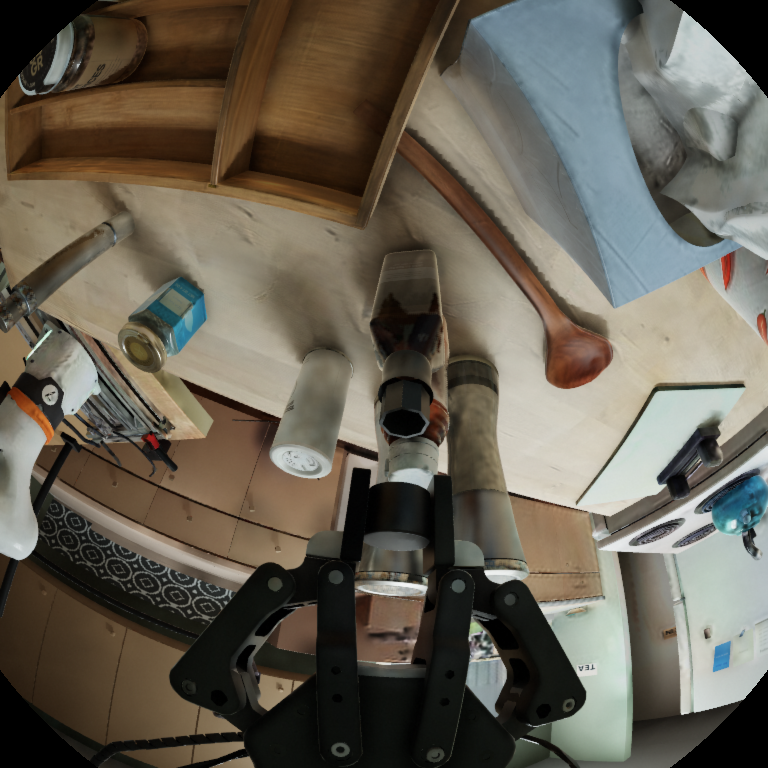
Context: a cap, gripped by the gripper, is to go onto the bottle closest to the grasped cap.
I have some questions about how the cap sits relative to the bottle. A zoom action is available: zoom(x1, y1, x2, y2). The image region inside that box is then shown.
zoom(320, 380, 510, 570)
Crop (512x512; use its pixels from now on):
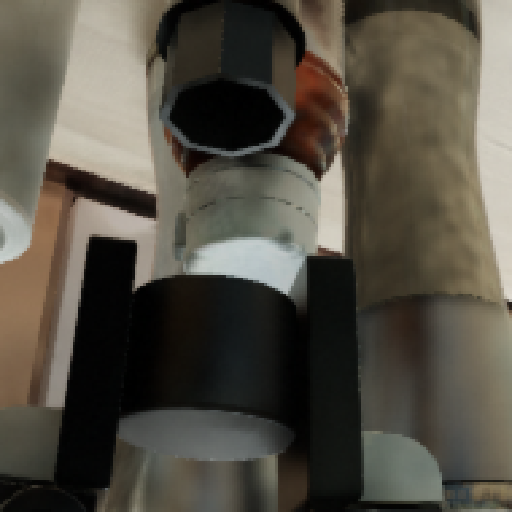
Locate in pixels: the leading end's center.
[212, 312]
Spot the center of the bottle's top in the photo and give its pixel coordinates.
[226, 117]
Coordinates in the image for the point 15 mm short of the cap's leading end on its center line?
[206, 404]
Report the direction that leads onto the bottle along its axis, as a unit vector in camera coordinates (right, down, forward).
[0.09, -0.71, 0.70]
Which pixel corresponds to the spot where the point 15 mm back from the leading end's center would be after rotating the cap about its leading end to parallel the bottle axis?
[205, 403]
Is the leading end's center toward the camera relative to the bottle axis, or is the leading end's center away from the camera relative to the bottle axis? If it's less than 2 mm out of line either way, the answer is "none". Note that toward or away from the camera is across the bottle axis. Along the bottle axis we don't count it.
away
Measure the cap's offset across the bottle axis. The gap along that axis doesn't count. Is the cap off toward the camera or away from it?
away
